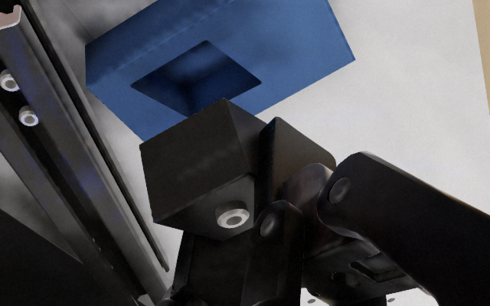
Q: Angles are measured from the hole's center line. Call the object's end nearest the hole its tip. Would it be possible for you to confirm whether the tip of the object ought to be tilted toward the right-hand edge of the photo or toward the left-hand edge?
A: It ought to be tilted toward the right-hand edge.

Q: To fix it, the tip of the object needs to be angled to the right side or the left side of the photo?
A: It needs to be angled to the right side.

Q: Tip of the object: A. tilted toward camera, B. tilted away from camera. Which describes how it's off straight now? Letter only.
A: A

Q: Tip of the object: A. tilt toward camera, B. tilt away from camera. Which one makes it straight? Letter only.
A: B

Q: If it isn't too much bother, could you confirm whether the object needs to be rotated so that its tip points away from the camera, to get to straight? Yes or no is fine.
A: Yes

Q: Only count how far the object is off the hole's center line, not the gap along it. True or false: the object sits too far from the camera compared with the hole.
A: False
